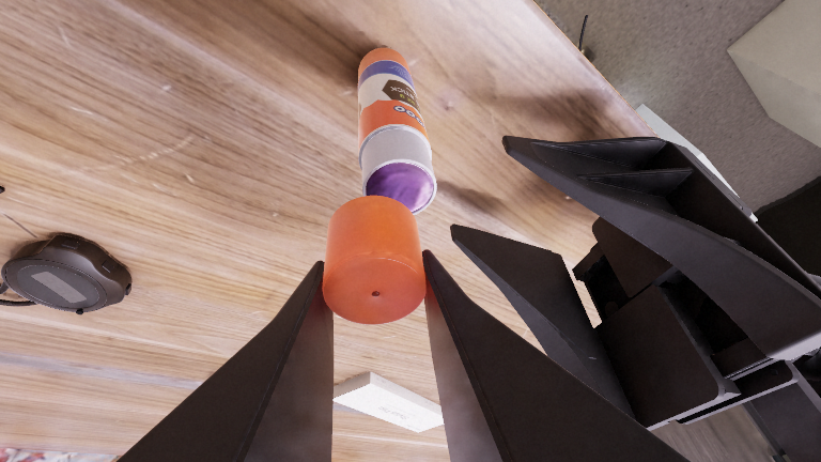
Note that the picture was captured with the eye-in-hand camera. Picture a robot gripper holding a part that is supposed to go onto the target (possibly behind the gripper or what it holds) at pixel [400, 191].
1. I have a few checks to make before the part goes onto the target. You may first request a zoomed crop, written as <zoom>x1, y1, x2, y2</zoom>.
<zoom>280, 130, 500, 350</zoom>
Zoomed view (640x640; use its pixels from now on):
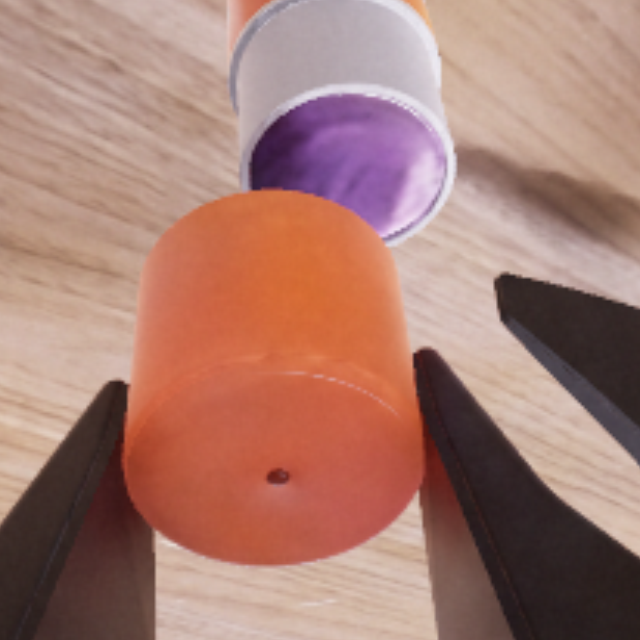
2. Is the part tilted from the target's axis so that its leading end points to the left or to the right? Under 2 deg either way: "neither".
neither
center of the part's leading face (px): (271, 299)
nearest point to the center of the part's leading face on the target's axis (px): (361, 271)
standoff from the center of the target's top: 15.5 mm
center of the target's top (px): (348, 176)
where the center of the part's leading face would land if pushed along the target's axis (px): (266, 203)
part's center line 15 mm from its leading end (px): (274, 399)
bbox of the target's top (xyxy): [239, 84, 455, 257]
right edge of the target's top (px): (456, 167)
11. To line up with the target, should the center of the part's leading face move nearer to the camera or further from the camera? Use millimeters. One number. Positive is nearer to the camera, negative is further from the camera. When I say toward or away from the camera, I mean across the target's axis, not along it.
2.8
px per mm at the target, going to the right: 8.8
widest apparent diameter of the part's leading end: 261 px
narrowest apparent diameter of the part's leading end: 205 px
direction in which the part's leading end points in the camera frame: [-0.10, -0.62, 0.78]
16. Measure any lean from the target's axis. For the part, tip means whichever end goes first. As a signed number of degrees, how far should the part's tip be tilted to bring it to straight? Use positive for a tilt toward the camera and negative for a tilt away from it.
+6°
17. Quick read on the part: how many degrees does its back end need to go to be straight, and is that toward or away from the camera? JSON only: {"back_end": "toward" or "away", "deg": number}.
{"back_end": "away", "deg": 6}
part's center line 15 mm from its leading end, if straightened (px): (276, 411)
